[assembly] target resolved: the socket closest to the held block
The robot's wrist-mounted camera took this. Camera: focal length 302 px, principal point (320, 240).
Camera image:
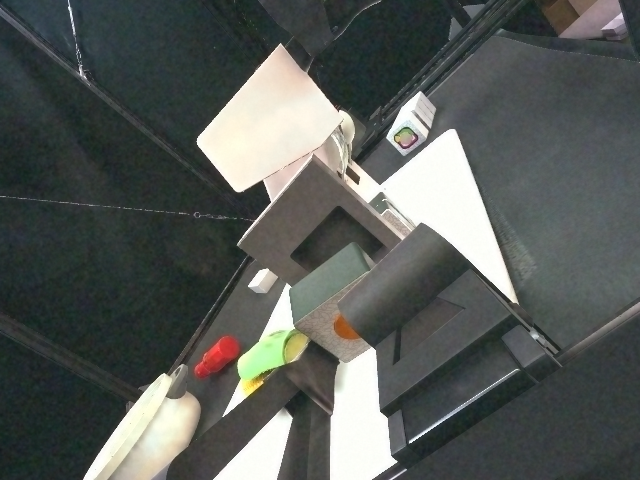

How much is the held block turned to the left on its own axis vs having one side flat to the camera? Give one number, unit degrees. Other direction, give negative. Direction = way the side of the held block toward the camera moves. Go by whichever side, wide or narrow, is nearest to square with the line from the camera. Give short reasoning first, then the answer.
Across its leading end, its midline runs from (312, 309) to (375, 263)
Square to the camera, that would run from (305, 301) to (380, 272)
So it's rolled about 20° to the left
Answer: 20

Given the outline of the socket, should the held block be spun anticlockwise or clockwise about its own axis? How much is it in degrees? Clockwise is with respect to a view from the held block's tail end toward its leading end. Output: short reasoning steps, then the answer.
Across its leading end, its midline runs from (312, 309) to (375, 263)
Matched to the socket, that would run from (316, 312) to (371, 259)
So it's rolled about 9° clockwise
Answer: Anticlockwise, 9 degrees

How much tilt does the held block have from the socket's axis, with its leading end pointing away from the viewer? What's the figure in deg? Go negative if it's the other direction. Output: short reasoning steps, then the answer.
Leading end at (343, 286)
10 mm back along its center line: (349, 302)
If it were straight, that would be at (344, 299)
The difference has a component of 3.7 px away from the viewer
At about 1.99 px/mm, that's 3.7 / 1.99 = 1.9 mm
Its tail end leans asin(1.9 / 10) = 11° that way, so its leading end points toward the viewer
Answer: -11

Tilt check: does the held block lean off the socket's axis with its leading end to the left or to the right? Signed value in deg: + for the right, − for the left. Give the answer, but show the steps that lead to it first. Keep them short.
Leading end at (343, 286)
10 mm back along its center line: (349, 302)
If it were straight, that would be at (344, 299)
The difference has a component of 4.4 px to the right
At about 2.36 px/mm, that's 4.4 / 2.36 = 1.9 mm
Its tail end leans asin(1.9 / 10) = 11° that way, so its leading end points to the left
Answer: -11

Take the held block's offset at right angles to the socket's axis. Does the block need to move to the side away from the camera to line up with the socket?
No

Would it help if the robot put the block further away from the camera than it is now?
No
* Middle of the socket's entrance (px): (340, 254)
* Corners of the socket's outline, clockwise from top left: (338, 204), (392, 251), (341, 298), (288, 256)
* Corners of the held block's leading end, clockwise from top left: (286, 288), (353, 238), (395, 285), (334, 327)
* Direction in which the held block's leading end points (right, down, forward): [-0.19, -0.52, 0.83]
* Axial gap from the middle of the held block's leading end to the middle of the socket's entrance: 24.5 mm
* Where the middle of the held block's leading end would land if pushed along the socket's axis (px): (340, 262)
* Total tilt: 15 degrees
